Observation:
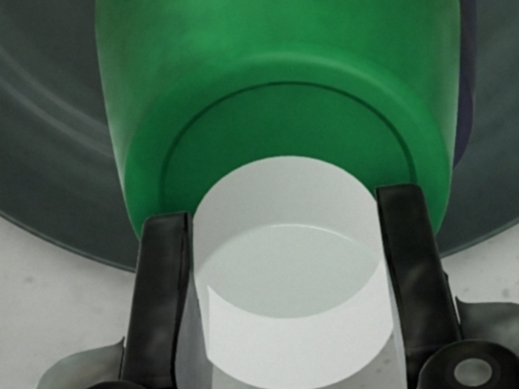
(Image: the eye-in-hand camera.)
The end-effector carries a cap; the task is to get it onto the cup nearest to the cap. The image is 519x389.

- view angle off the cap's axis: 34°

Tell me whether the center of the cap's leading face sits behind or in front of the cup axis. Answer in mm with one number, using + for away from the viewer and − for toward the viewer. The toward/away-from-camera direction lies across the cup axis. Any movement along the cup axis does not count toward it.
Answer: 3.4

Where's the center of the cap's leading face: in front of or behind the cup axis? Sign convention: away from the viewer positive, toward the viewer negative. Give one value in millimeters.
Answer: 3.4
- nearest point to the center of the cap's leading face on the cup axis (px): (289, 221)
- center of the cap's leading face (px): (287, 240)
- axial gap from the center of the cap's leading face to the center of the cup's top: 7.9 mm
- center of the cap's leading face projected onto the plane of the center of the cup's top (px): (285, 211)

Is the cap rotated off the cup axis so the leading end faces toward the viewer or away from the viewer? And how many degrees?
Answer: 1° away
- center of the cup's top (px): (287, 193)
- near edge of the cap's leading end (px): (282, 156)
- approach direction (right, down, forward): [-0.01, -0.48, 0.88]
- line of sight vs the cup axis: 33°
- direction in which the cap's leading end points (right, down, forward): [-0.01, -0.47, 0.88]
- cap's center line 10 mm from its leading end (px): (289, 279)
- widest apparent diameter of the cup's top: 328 px
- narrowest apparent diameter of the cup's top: 277 px
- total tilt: 1°
